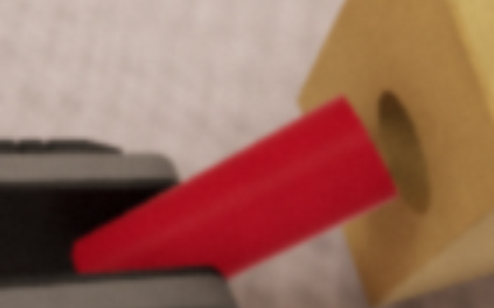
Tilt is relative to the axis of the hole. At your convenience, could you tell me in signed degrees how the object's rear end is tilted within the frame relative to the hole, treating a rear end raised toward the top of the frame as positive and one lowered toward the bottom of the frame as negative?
-12°
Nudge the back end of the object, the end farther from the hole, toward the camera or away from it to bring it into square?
Toward the camera
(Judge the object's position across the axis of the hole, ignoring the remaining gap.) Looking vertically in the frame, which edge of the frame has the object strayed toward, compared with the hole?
The top edge
